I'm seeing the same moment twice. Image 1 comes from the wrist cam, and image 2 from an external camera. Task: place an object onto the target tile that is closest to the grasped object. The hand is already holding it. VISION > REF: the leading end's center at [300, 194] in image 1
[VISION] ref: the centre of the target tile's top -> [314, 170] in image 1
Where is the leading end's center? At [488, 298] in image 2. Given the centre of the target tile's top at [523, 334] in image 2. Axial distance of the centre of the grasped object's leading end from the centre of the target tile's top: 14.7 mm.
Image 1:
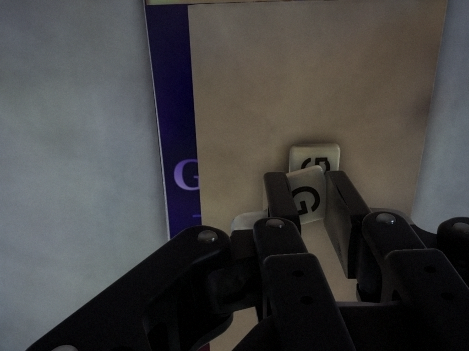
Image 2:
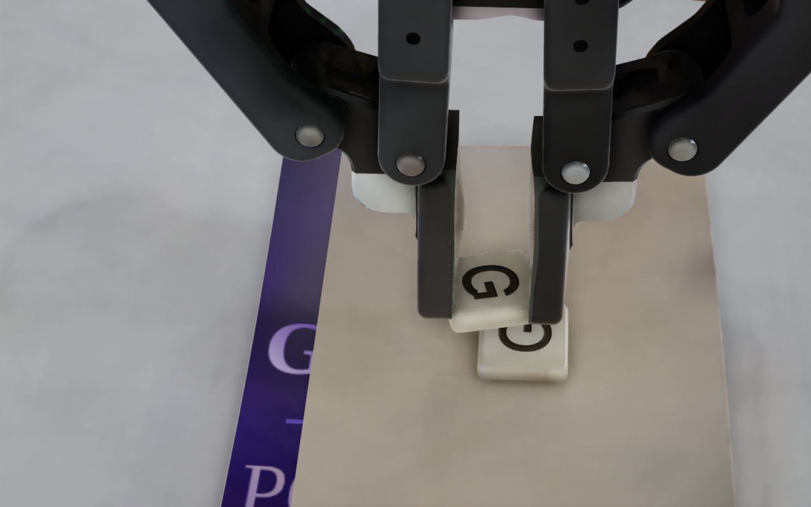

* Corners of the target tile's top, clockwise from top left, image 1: [291, 147], [341, 147], [337, 191], [289, 192]
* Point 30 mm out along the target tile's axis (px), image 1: [329, 209]
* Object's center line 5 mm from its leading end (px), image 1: [302, 199]
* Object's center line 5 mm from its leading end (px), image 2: [489, 280]
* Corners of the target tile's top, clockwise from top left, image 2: [480, 298], [568, 301], [568, 371], [476, 368]
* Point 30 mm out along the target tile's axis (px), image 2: [525, 240]
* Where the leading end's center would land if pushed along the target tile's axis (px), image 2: [489, 342]
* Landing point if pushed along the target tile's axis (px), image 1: [295, 176]

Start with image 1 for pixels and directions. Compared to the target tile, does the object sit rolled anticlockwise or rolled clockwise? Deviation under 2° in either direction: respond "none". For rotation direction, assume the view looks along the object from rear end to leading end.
Anticlockwise

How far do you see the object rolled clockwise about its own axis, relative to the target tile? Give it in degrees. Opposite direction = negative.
-15

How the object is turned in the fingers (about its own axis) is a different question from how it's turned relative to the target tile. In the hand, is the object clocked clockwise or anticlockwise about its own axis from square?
Anticlockwise

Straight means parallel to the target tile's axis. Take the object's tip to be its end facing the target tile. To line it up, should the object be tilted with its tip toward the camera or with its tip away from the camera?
Tilt it 9° with its tip toward the camera.

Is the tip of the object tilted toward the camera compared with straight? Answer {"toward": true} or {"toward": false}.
{"toward": false}

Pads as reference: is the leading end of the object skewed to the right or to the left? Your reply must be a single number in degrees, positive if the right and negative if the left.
0

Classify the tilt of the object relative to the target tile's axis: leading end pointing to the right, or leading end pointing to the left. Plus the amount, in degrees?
4° left

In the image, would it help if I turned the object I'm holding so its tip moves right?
Yes

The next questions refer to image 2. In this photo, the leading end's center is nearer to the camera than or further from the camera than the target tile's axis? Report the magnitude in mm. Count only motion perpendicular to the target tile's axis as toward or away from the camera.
2.5 mm nearer

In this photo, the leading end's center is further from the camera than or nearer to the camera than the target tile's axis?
Nearer
